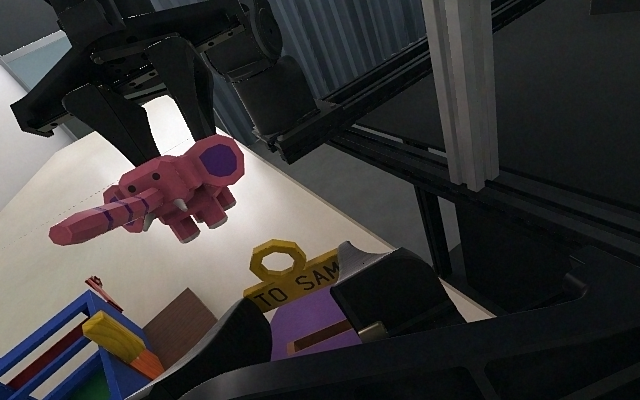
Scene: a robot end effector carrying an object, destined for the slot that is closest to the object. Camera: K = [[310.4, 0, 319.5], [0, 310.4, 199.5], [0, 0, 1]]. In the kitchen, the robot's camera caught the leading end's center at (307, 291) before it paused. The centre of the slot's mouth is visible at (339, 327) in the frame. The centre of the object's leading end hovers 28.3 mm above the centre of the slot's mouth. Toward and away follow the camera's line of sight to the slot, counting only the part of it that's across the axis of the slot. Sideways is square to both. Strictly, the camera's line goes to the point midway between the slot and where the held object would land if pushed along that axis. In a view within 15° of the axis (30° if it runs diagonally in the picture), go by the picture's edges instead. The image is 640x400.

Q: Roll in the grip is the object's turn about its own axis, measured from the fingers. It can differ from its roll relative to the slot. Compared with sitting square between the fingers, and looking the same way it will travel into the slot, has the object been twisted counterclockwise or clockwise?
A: clockwise
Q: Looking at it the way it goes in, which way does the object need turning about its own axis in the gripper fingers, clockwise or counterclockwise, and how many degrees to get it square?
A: 7.1° counterclockwise
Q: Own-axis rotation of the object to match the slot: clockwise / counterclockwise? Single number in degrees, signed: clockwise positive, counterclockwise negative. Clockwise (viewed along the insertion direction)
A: -5.9
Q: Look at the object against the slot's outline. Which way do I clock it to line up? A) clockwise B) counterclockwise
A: B
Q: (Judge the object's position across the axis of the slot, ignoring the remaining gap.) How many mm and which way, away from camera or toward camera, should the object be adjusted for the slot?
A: 6.4 mm toward the camera.
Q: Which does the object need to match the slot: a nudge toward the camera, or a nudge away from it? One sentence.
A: It needs a nudge toward the camera.
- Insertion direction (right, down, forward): [0.38, 0.75, 0.54]
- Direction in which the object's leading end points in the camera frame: [0.47, 0.67, 0.57]
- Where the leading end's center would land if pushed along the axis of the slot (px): (328, 323)
